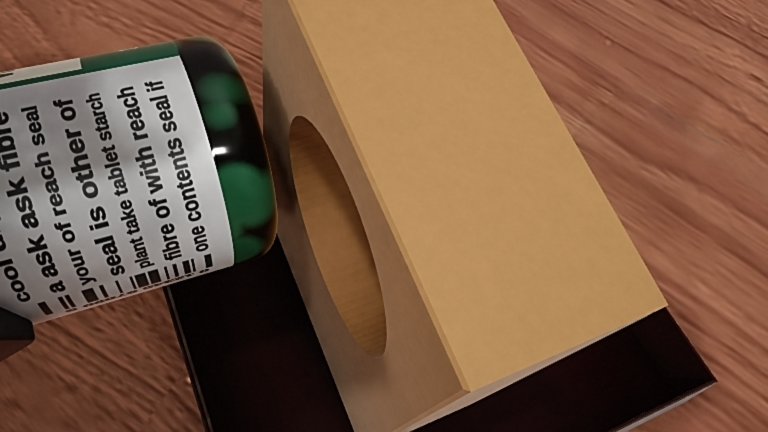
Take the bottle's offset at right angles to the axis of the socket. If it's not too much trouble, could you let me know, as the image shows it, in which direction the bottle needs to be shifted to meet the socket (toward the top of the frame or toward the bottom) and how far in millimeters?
Toward the bottom of the frame, 23.9 mm

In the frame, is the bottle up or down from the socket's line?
It's up from the line in the frame.

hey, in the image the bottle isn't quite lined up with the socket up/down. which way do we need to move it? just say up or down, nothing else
down

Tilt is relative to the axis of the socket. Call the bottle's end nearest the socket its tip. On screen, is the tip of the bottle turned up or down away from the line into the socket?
down

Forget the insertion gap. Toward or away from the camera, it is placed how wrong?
Too far away from the camera

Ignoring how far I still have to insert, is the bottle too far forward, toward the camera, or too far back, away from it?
It's too far back.

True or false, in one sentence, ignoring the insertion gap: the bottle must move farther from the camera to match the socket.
False, it must not move farther from the camera.
